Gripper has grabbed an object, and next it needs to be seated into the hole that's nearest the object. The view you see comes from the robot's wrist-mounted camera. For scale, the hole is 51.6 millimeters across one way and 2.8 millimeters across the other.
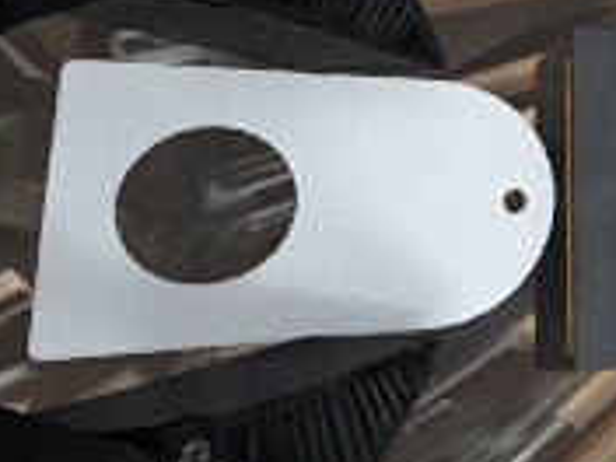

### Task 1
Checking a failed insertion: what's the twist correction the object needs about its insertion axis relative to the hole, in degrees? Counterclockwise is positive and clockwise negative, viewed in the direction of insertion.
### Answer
7°
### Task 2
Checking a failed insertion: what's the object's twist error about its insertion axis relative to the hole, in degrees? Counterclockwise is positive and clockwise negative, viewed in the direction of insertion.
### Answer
-7°
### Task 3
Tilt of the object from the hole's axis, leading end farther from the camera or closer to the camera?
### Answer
Farther
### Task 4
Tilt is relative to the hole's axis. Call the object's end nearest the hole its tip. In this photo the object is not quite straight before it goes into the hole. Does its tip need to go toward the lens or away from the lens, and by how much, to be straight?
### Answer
Toward the lens, 4°
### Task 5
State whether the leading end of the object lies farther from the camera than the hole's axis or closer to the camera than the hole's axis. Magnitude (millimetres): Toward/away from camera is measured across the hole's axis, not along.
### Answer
Can't tell exactly from this view: somewhere between 1 mm farther and 12 mm farther. I'd look again from closer, or from another side.
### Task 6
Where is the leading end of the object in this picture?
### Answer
[553, 200]
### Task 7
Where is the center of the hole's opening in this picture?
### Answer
[568, 199]
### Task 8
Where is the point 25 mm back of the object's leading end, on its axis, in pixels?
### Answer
[435, 202]
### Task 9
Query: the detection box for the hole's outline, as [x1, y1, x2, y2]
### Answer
[566, 83, 571, 322]
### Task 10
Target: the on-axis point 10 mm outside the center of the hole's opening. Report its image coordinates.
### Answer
[522, 199]
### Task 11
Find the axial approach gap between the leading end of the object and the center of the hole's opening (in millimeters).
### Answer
2
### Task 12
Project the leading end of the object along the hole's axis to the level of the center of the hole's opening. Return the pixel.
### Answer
[564, 200]
